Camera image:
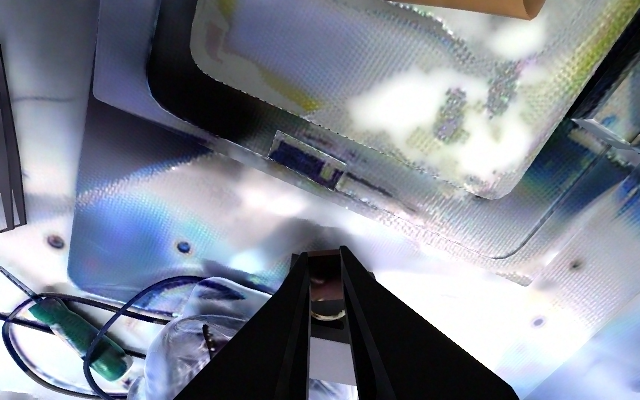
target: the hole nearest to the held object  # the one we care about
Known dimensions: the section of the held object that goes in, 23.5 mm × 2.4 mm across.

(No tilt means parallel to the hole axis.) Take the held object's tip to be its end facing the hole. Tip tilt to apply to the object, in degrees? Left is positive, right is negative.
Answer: +17°

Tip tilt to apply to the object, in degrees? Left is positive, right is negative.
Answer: +17°

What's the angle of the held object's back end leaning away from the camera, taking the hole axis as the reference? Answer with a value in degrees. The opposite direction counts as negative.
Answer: -15

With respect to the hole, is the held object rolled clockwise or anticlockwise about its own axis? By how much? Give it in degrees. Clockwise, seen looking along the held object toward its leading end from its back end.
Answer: 1 degree anticlockwise

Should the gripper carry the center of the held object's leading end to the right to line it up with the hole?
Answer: no

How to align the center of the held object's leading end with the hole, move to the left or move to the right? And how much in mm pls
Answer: 4.1 mm left
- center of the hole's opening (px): [320, 320]
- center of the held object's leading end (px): [329, 319]
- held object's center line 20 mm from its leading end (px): [327, 294]
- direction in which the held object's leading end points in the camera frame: [0.07, 0.88, 0.47]
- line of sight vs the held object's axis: 36 degrees
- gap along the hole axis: 3.0 mm
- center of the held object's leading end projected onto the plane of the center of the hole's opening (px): [327, 324]
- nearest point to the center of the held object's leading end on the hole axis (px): [322, 316]
